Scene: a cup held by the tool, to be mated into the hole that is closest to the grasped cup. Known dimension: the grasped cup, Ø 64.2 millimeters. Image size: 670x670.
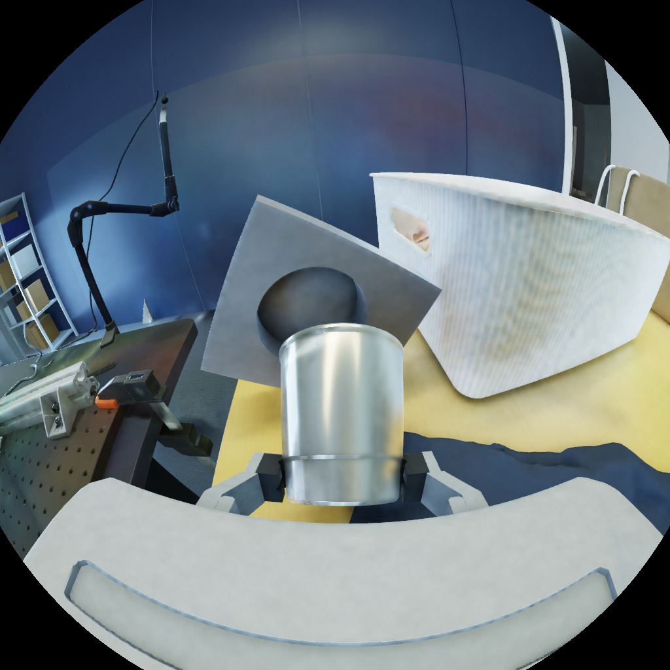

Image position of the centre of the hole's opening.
(313, 320)

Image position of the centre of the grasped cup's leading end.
(341, 358)

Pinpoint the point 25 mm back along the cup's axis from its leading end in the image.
(342, 404)

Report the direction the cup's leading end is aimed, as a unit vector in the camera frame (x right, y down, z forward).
[0.00, -0.84, 0.55]

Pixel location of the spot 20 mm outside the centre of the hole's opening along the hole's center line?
(320, 340)

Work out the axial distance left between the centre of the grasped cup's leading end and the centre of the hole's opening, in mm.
32

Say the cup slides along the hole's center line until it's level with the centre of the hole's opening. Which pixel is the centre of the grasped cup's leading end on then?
(327, 325)

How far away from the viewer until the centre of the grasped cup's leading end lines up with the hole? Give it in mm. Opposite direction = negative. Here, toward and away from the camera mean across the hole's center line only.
-7

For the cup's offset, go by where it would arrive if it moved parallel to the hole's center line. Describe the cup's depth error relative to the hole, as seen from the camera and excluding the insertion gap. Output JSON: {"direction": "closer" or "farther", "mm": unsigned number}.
{"direction": "farther", "mm": 7}

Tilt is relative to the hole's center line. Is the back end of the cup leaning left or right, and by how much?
Left, 18°

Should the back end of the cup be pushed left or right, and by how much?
Right, 18°

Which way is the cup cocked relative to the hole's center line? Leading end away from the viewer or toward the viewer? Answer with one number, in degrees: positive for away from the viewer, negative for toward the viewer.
-18

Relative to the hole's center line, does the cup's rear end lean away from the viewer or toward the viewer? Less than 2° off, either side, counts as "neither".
Away
